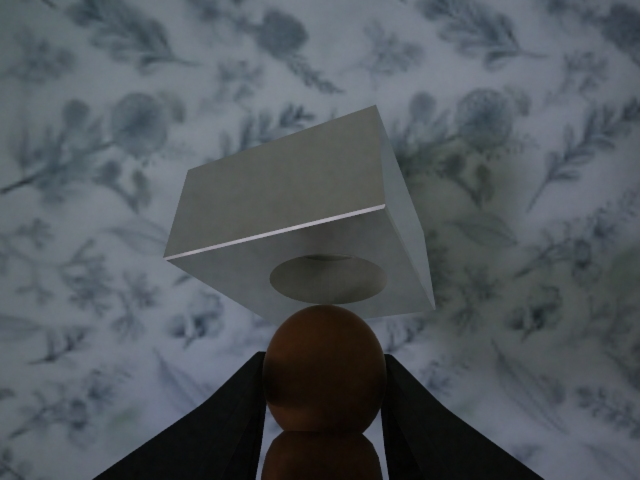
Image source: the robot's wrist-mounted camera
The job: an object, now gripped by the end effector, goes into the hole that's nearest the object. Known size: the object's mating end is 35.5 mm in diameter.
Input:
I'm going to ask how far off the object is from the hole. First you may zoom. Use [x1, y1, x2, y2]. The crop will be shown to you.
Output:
[180, 170, 490, 480]
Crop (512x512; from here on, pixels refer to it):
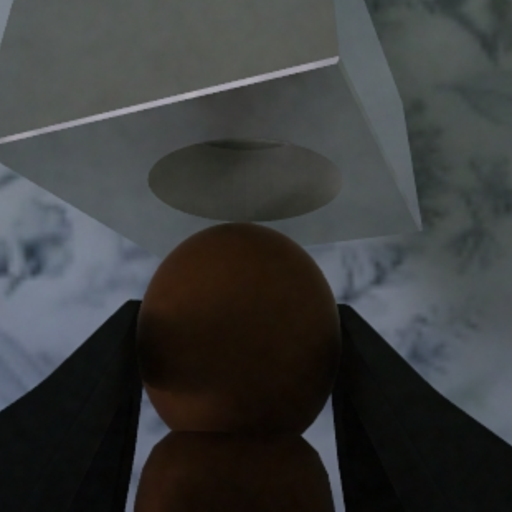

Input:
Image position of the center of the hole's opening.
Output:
[245, 186]

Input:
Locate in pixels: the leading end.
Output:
[240, 226]

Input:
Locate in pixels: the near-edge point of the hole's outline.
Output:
[245, 138]

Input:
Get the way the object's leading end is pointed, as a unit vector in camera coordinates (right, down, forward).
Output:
[0.03, -0.88, 0.48]

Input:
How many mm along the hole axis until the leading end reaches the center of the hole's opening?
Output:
5.6 mm

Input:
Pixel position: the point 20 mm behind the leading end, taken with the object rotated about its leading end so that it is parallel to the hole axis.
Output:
[239, 335]

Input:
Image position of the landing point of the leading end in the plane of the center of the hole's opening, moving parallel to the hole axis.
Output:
[241, 199]

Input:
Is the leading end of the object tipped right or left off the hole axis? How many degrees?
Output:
1° right

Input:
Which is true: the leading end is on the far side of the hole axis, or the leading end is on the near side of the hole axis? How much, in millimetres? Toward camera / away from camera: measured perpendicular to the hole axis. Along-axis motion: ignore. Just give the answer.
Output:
6.3 mm to the far side

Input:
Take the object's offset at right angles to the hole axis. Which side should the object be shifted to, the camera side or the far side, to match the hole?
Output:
The camera side, 6.3 mm.

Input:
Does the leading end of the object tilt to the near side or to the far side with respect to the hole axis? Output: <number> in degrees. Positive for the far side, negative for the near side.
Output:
-3
